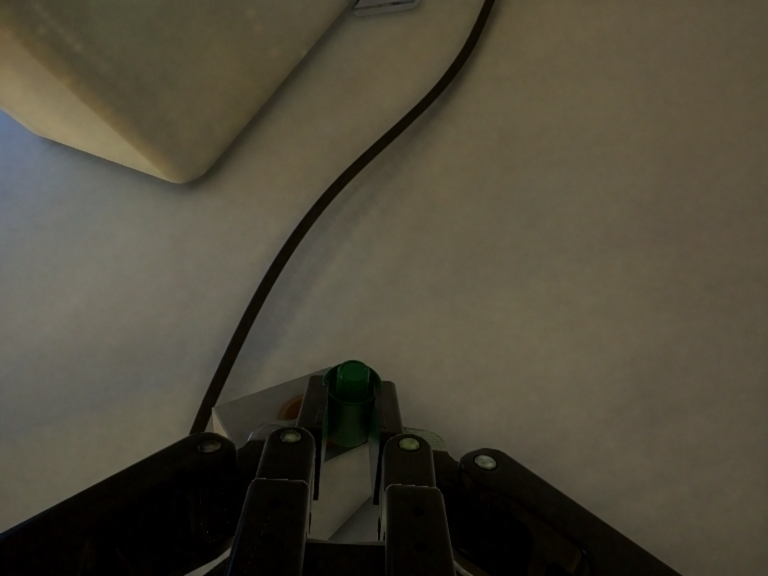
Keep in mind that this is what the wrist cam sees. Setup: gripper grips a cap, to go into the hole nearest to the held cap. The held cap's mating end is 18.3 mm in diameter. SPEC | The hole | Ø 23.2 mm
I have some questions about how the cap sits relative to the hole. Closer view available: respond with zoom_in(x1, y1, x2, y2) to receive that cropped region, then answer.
zoom_in(230, 320, 460, 550)
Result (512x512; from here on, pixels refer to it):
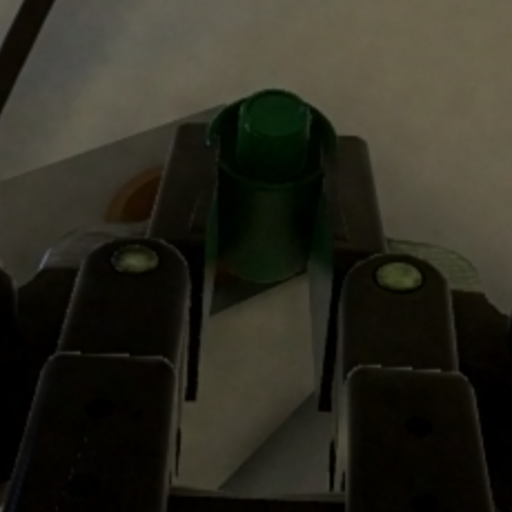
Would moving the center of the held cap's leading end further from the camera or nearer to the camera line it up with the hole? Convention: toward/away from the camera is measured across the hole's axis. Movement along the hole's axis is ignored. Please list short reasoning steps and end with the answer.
Leading end at [263, 241], hole at [194, 220]
Gap along the axis ≈ 3.0 mm
Pushed straight in, it lands at [261, 254]
Its miss has a component of 30.4 px nearer to the camera
Scale that way ≈ 4.78 px/mm
Offset = 30.4 / 4.78 = 6.4 mm
Final answer: further
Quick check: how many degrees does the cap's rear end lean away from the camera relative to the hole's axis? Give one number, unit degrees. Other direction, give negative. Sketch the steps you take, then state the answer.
If it were straight, the cap would be seen about 44° from end-on
It's seen about 39° from end-on
Its rear end leans 44 - 39 = 5° nearer to the camera, so its leading end points further from the camera
Final answer: -5
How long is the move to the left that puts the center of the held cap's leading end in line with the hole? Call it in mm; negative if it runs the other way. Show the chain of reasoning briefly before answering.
Leading end at [263, 241], hole at [194, 220]
Gap along the axis ≈ 3.0 mm
Pushed straight in, it lands at [261, 254]
Its miss has a component of 70.1 px to the right
Scale that way ≈ 6.41 px/mm
Offset = 70.1 / 6.41 = 10.9 mm
Final answer: 10.9
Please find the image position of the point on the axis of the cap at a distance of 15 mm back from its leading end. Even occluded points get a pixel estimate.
[269, 173]
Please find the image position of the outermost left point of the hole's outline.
[120, 216]
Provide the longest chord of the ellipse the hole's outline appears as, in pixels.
147
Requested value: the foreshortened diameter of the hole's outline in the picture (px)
107
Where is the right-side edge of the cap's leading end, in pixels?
[314, 243]
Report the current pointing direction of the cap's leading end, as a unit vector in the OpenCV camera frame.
[-0.10, 0.81, 0.57]
